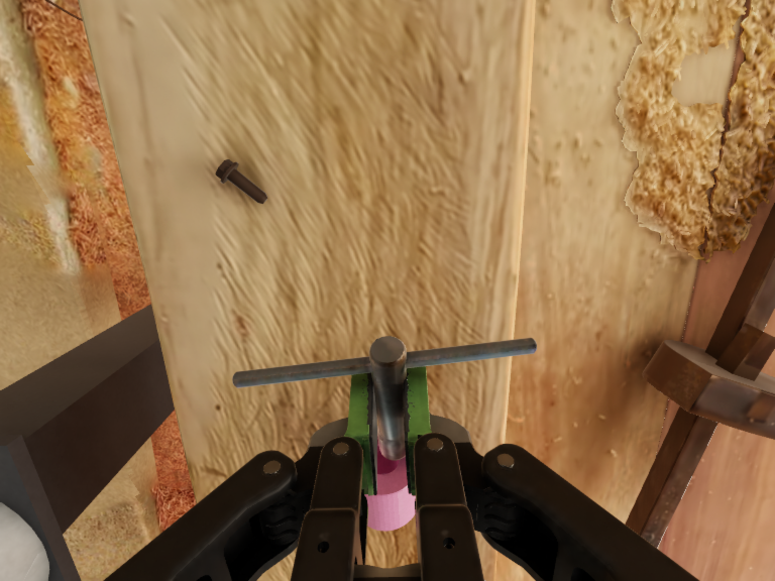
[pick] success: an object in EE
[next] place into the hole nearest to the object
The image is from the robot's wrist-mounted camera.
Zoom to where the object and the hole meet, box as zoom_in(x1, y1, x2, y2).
zoom_in(280, 350, 470, 540)
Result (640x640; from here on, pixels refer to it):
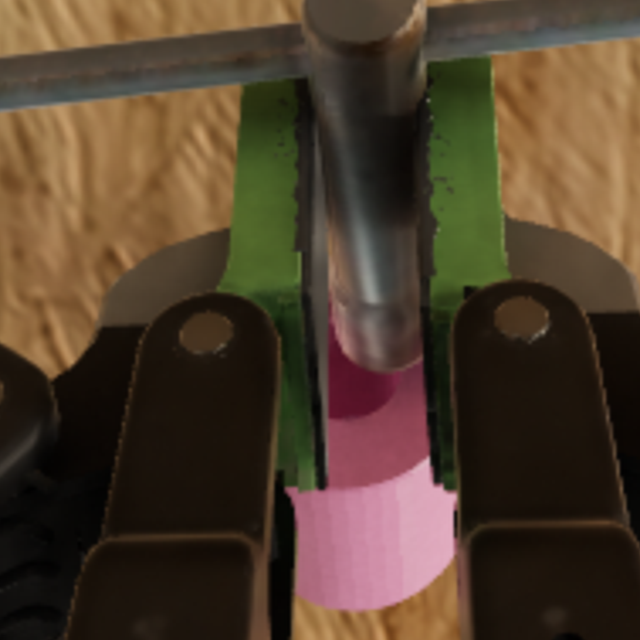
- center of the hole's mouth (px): (346, 368)
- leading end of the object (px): (386, 324)
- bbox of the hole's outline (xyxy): [291, 320, 401, 420]
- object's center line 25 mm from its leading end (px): (379, 240)
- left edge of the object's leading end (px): (334, 328)
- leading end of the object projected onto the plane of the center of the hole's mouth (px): (387, 337)
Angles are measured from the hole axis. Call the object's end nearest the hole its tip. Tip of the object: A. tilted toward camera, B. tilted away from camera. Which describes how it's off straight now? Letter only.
B
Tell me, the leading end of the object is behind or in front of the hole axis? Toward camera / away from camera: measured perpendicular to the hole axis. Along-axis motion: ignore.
behind
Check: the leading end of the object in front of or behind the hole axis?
behind
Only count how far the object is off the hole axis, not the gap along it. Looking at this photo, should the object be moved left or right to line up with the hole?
It should be moved left.
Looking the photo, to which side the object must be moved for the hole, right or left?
Left
